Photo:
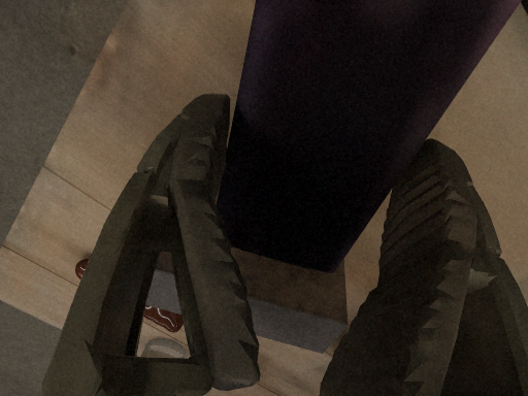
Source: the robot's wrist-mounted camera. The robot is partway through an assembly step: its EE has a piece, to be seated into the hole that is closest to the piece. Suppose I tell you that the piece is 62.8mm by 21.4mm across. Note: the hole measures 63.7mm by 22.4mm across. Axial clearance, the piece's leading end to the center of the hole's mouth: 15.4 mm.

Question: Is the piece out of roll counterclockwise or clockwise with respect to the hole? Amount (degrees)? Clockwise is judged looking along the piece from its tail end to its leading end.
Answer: 1 degree counterclockwise
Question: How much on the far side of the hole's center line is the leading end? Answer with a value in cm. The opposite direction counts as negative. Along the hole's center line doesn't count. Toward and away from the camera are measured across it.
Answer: -1.43
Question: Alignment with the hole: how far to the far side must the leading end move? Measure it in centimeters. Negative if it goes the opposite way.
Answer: +1.43
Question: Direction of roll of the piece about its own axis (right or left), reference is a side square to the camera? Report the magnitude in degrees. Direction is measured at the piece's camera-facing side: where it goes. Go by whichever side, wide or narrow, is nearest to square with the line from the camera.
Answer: 11 degrees right
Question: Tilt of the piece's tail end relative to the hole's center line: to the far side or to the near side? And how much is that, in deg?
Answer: 1 degree to the near side
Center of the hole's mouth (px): (268, 242)
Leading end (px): (274, 244)
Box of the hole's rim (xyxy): [208, 213, 321, 273]
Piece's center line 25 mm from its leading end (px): (288, 210)
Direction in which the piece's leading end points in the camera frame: [-0.24, 0.71, 0.66]
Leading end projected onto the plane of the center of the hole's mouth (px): (266, 262)
